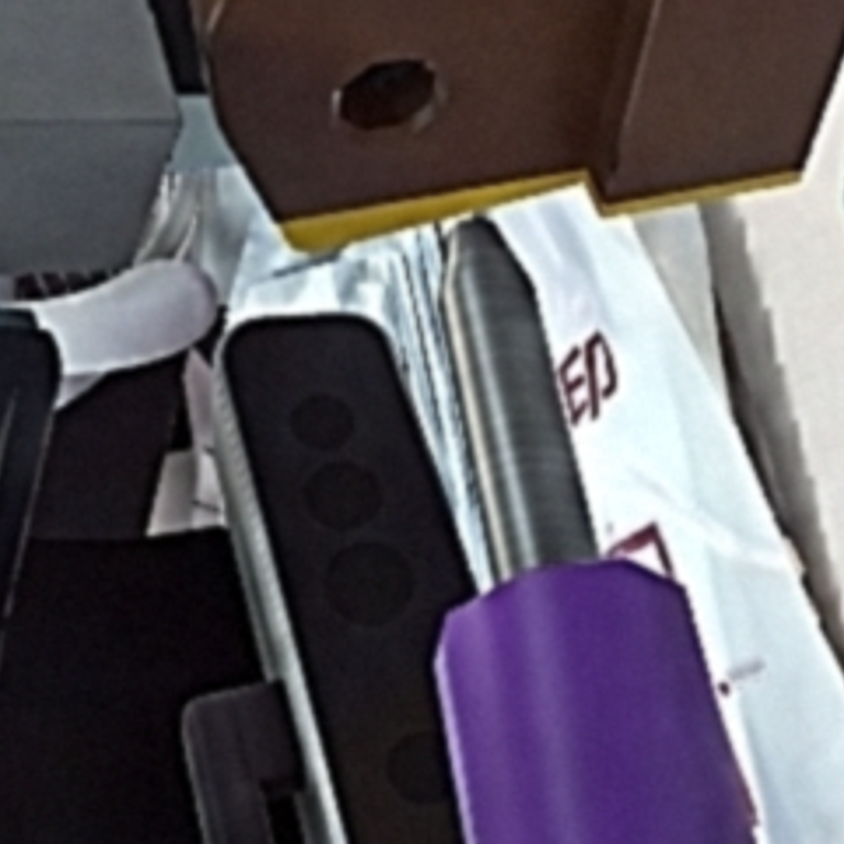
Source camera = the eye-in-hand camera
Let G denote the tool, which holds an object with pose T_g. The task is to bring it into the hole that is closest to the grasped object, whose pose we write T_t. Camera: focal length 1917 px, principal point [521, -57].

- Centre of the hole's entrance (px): [389, 101]
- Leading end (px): [471, 230]
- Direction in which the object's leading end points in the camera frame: [-0.20, -0.70, 0.69]
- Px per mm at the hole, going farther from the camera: 8.5
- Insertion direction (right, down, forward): [-0.33, -0.66, 0.67]
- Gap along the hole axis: 1.11 cm
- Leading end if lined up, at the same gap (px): [433, 215]
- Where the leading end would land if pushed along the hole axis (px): [425, 118]

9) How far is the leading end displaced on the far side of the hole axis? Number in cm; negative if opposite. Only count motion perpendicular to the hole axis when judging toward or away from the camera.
0.35

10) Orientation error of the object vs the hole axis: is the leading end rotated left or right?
Right

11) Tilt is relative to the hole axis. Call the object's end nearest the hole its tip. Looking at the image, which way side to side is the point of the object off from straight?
Right
